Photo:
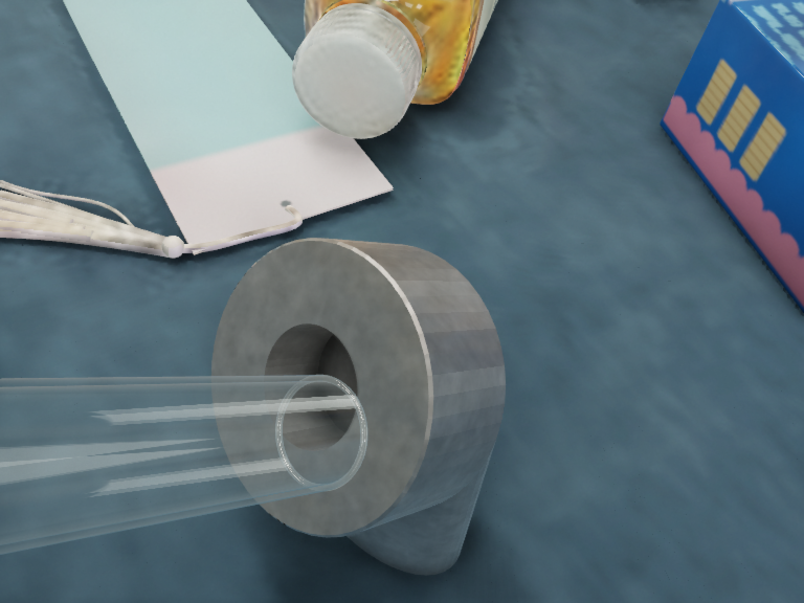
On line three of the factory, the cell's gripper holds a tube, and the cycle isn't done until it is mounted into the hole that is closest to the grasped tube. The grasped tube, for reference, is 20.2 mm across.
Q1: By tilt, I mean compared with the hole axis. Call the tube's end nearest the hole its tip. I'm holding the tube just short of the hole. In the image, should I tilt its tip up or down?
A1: Up
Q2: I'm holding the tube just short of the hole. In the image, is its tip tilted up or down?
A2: Down
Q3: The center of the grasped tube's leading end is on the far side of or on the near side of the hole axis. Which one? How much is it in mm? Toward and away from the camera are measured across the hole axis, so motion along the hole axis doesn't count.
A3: 5.1 mm to the near side
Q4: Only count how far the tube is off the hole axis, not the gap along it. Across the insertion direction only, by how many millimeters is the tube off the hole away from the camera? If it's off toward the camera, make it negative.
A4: -5.1 mm
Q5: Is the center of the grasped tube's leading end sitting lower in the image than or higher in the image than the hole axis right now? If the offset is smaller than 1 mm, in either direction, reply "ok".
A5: lower
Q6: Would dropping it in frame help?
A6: No
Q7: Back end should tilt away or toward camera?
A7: away
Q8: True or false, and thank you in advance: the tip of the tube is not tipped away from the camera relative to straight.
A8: False
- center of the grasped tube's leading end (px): [322, 432]
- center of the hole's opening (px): [308, 387]
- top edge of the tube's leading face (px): [315, 375]
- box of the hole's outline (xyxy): [263, 323, 357, 450]
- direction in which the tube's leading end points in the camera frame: [0.55, 0.07, 0.84]
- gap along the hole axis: 3.6 mm
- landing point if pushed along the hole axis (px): [336, 429]
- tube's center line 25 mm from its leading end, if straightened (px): [210, 454]
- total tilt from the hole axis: 6 degrees
